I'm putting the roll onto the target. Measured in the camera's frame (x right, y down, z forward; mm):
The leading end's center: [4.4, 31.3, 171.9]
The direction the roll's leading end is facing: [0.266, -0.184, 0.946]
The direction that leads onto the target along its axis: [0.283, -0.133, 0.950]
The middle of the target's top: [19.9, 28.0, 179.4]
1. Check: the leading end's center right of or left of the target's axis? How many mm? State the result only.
Left, 12.7 mm

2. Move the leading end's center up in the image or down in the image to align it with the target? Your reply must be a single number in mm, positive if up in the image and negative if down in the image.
+2.2

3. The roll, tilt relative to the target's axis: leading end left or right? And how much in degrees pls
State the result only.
Left, 1°

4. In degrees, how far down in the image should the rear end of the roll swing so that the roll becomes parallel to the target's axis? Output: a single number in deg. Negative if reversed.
-3
